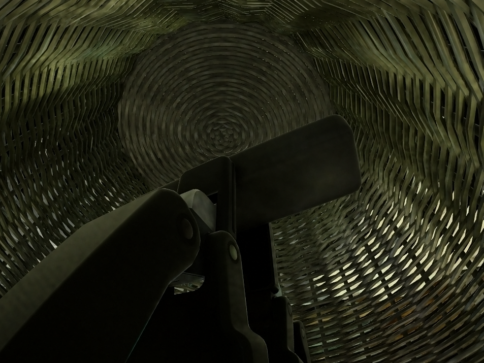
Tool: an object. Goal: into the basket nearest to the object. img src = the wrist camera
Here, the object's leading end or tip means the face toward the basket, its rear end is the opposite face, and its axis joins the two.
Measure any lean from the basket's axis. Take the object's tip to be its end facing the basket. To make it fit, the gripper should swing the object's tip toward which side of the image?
Right

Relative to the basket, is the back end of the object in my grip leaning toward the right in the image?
Yes

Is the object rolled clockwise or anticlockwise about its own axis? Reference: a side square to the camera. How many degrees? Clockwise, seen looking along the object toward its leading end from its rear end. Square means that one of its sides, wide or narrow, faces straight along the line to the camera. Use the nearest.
23° anticlockwise

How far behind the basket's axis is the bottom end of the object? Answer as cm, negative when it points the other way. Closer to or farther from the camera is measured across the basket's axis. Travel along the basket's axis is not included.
-2.28

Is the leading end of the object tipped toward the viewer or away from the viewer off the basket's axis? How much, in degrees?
6° toward

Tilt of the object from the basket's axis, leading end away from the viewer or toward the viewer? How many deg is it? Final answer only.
6° toward

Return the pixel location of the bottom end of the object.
(239, 182)

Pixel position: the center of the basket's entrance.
(211, 203)

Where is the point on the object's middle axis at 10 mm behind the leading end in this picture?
(241, 198)

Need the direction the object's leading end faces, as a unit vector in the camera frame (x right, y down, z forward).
[-0.01, -0.73, 0.69]

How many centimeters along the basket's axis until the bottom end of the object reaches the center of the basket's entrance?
0.95 cm

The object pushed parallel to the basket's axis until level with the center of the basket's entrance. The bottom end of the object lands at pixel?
(239, 170)
